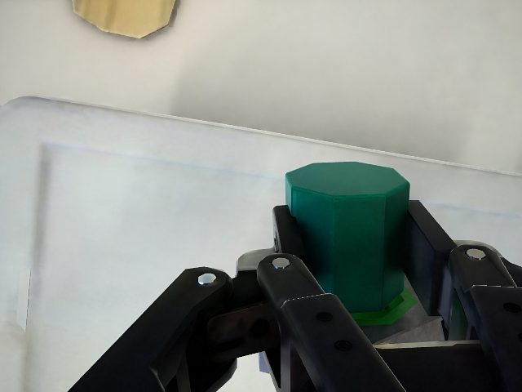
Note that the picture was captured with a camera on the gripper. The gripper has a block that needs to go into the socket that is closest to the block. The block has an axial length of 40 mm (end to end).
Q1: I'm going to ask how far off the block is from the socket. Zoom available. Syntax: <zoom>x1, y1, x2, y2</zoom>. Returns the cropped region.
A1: <zoom>200, 142, 450, 392</zoom>
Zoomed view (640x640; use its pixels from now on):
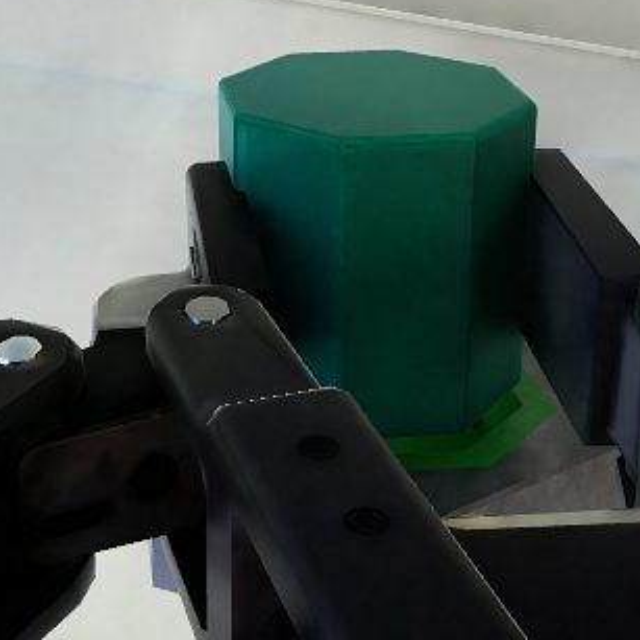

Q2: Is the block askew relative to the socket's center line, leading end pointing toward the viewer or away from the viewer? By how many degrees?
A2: away, 5°

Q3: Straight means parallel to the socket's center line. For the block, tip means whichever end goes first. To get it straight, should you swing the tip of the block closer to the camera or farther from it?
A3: closer

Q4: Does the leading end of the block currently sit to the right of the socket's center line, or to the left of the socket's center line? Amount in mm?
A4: 0 mm

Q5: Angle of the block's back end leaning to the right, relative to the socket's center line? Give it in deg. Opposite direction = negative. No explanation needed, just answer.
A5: 0

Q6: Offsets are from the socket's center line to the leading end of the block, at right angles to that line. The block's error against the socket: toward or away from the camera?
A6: Toward

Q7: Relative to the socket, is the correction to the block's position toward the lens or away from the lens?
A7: Away from the lens
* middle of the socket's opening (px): (364, 384)
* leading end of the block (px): (366, 366)
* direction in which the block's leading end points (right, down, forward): [0.03, 0.94, 0.34]
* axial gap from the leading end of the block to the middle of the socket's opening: 3 mm
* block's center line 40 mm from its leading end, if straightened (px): (375, 80)
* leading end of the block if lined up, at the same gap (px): (365, 361)
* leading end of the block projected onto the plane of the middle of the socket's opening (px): (365, 389)
